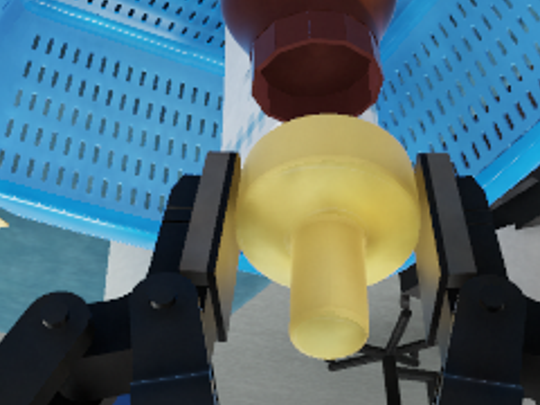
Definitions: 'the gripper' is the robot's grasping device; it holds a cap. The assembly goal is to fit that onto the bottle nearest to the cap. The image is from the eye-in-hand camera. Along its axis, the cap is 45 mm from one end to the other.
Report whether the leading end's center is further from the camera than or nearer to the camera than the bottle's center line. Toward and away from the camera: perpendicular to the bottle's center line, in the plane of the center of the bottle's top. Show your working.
Leading end at (327, 185), bottle at (317, 86)
Gap along the axis ≈ 29.6 mm
Pushed straight on, it lands at (318, 91)
Its miss has a component of 4.4 px further from the camera
Scale that way ≈ 2.59 px/mm
Offset = 4.4 / 2.59 = 1.7 mm
Final answer: further

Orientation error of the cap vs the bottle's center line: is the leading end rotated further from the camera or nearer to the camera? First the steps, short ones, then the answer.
If it were straight, the cap would be seen about 56° from end-on
It's seen about 40° from end-on
Its rear end leans 56 - 40 = 16° nearer to the camera, so its leading end points further from the camera
Final answer: further

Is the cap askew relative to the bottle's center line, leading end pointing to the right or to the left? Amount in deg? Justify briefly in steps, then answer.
Leading end at (327, 185)
30 mm back along its center line: (328, 281)
If it were straight, that would be at (337, 302)
The difference has a component of 7.3 px to the left
At about 4.95 px/mm, that's 7.3 / 4.95 = 1.5 mm
Its rear end leans asin(1.5 / 30) = 3° that way, so its leading end points to the right
Final answer: right, 3°
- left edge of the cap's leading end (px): (241, 189)
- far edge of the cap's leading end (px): (331, 246)
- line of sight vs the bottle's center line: 48°
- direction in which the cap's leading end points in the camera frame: [0.02, -0.49, 0.87]
